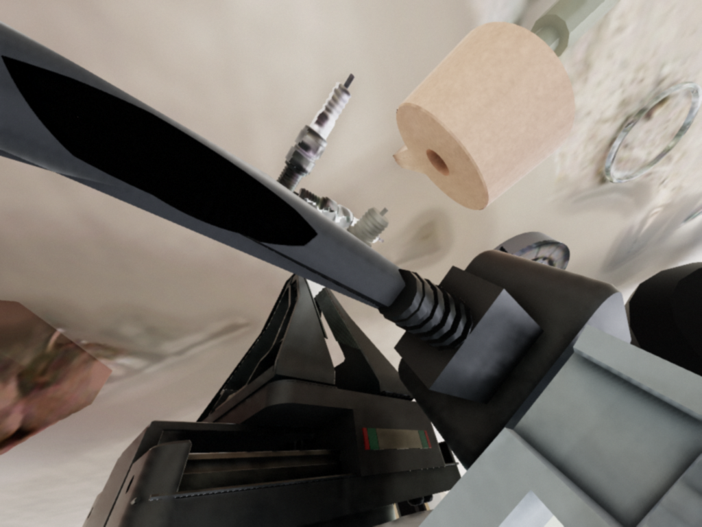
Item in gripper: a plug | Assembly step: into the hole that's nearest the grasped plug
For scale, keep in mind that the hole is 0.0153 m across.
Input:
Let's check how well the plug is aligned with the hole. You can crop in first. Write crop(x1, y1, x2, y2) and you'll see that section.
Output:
crop(340, 130, 490, 280)
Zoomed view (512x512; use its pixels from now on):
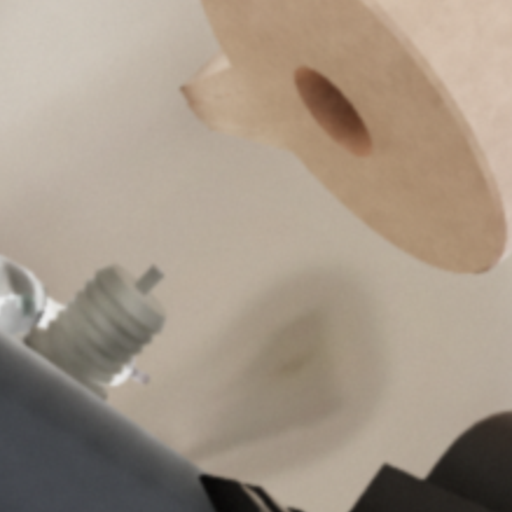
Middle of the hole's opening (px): [332, 113]
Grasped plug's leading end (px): [160, 268]
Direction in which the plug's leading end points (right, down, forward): [0.65, -0.65, -0.40]
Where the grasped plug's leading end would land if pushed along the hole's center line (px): [334, 109]
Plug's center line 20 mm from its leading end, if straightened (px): [57, 362]
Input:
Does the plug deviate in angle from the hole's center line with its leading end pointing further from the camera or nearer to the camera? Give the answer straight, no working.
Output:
Nearer
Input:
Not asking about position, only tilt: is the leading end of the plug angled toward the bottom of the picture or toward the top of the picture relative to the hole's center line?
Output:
Up
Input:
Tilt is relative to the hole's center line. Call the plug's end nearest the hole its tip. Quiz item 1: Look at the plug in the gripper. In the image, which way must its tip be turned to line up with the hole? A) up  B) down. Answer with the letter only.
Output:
B
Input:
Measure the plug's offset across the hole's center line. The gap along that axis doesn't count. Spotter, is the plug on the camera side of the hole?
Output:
Yes
